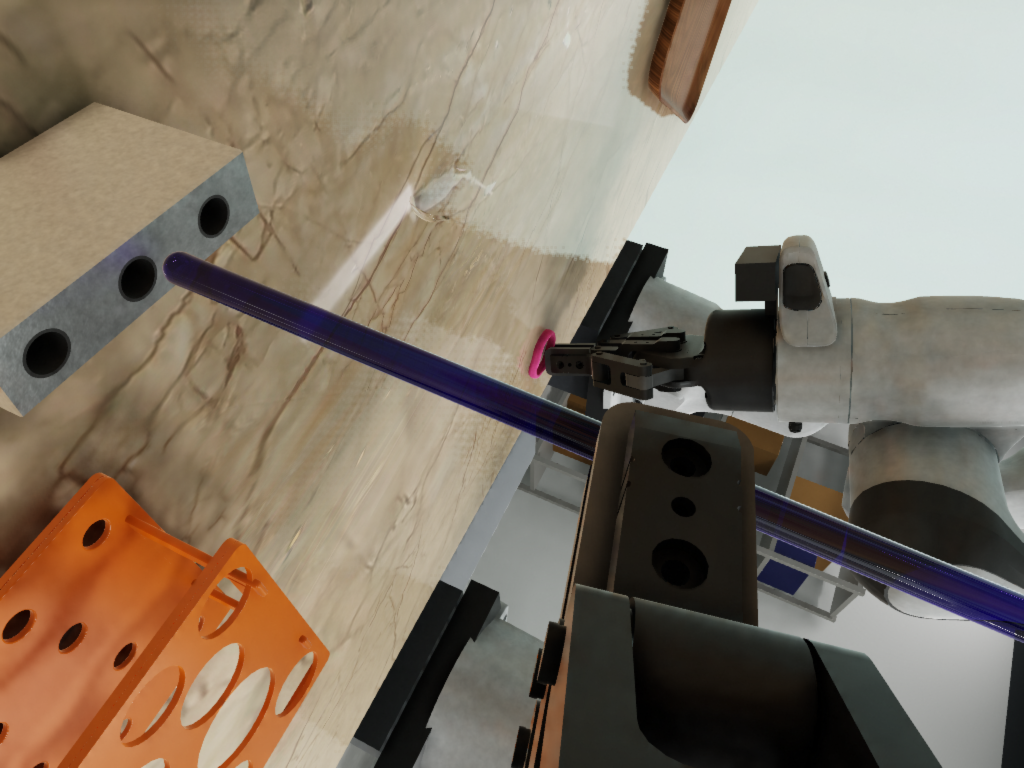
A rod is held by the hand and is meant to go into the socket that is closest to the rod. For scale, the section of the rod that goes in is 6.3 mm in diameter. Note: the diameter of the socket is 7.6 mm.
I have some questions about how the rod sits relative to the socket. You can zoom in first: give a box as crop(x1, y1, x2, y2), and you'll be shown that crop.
crop(70, 150, 260, 340)
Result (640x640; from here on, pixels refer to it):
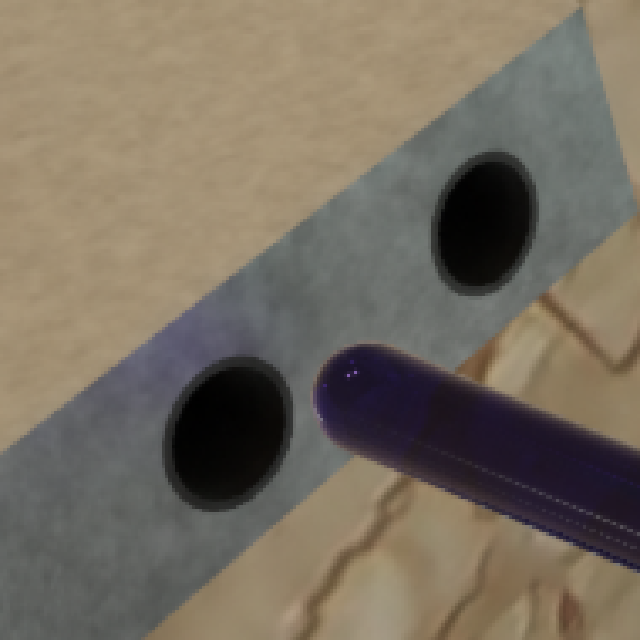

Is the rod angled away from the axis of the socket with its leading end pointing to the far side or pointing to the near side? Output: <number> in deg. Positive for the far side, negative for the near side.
-1

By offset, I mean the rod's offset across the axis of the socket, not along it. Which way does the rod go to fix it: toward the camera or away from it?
Toward the camera, 2.8 mm.

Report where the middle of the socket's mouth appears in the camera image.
[230, 434]

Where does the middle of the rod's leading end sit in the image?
[330, 382]

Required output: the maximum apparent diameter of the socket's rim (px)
140

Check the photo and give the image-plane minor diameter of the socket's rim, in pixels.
105

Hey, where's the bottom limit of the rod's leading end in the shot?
[310, 427]

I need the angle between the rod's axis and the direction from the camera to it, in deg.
50

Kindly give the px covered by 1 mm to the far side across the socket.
13.9

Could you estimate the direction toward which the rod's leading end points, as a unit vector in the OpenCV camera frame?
[-0.90, -0.36, 0.25]

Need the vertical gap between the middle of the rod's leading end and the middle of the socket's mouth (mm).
2.3

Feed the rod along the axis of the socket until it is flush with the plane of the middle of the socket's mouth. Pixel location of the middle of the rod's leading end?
[298, 369]

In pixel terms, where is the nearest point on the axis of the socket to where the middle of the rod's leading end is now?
[262, 447]
